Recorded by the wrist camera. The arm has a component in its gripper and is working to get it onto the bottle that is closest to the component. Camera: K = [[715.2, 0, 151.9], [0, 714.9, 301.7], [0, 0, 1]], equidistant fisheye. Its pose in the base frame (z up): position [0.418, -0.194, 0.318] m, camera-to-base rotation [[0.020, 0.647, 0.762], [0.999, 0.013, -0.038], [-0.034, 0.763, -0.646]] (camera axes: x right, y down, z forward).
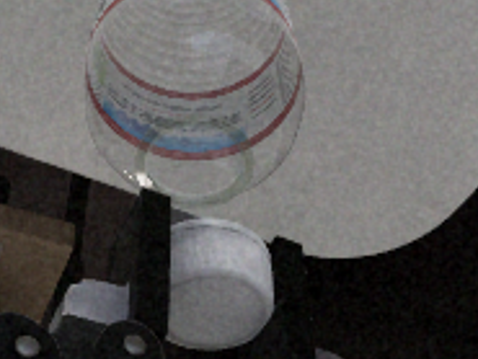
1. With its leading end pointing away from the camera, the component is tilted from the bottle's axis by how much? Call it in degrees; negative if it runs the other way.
0.7

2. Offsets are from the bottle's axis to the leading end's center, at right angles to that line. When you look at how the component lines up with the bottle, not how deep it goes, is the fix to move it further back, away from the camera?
No

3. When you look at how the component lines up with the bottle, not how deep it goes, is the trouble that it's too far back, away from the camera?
Yes

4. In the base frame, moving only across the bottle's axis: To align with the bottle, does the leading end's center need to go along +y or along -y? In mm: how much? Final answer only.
-y, 2.8 mm

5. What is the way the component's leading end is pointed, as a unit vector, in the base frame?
[0.01, 0.00, -1.00]

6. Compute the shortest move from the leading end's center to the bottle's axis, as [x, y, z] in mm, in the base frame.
[-7.0, -2.8, 0.0]

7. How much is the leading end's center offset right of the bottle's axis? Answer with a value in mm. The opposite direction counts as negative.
2.5

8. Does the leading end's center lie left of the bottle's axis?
No

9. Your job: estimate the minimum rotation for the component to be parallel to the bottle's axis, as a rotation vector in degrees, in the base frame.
[0, 1, 0]

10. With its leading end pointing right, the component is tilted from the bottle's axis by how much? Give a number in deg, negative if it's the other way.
0.0
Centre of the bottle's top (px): (194, 166)
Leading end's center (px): (207, 263)
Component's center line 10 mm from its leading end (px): (208, 296)
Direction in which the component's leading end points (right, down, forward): [0.04, -0.75, 0.66]
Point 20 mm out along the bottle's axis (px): (195, 221)
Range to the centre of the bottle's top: 17.7 cm
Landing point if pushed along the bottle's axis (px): (205, 187)
